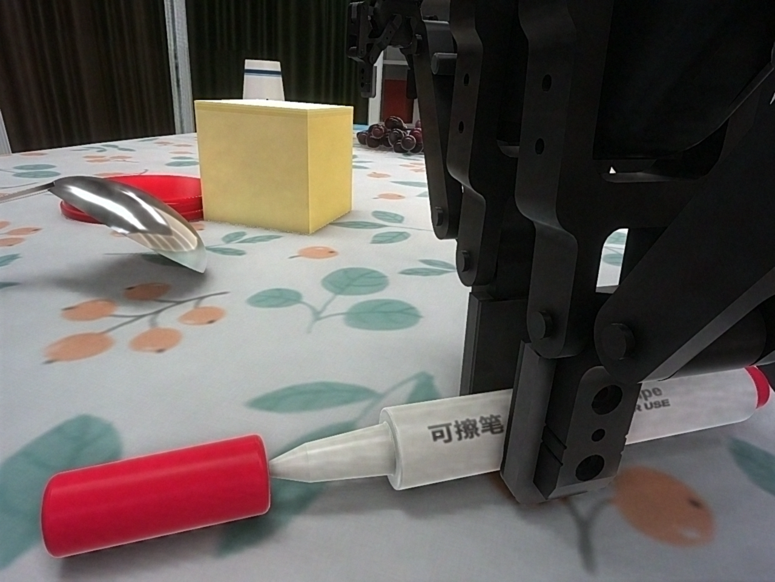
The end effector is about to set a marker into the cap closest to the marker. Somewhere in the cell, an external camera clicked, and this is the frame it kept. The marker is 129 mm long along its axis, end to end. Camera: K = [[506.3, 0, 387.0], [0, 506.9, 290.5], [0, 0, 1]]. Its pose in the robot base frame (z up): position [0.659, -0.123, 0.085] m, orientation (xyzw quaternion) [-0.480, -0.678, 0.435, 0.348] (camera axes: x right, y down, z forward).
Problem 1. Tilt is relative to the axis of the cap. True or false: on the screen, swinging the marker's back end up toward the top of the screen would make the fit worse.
False

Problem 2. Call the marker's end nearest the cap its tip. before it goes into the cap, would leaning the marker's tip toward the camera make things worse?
no

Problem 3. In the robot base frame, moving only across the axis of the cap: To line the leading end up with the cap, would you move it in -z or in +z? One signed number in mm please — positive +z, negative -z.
0

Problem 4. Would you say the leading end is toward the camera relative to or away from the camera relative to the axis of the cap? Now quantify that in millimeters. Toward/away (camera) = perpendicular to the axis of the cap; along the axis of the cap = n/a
Can't tell exactly from this view: somewhere between 6 mm toward and 4 mm away. I'd look again from closer, or from another side.

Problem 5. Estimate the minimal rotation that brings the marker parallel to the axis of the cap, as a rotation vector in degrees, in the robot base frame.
[-1, -1, 5]

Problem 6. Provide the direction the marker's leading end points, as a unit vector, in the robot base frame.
[0.55, -0.84, -0.03]

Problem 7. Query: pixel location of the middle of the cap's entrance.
(265, 471)

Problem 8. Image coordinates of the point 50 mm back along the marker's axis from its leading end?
(487, 431)

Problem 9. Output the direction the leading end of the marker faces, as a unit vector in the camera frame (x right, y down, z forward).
[-0.96, 0.09, -0.26]

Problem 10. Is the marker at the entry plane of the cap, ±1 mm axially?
Yes

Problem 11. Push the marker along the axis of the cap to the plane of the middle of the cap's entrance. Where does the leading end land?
(264, 470)

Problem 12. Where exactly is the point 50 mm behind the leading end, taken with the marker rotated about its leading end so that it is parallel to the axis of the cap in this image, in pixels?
(479, 426)
